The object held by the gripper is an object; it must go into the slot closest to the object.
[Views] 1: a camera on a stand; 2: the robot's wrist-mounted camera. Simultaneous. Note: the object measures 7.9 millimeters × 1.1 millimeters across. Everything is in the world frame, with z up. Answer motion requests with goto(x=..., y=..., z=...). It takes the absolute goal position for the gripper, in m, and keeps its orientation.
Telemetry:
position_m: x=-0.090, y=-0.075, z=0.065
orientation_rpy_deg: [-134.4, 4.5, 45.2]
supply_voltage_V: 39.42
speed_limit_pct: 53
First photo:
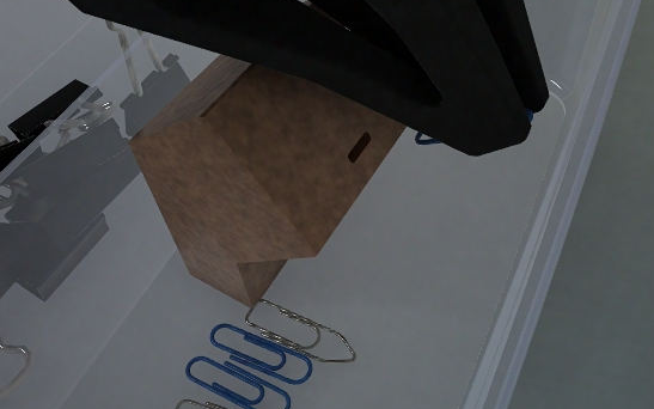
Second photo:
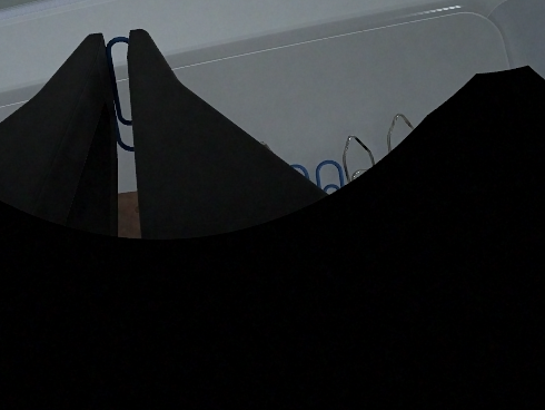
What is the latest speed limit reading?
53%
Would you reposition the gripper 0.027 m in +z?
goto(x=-0.090, y=-0.075, z=0.092)
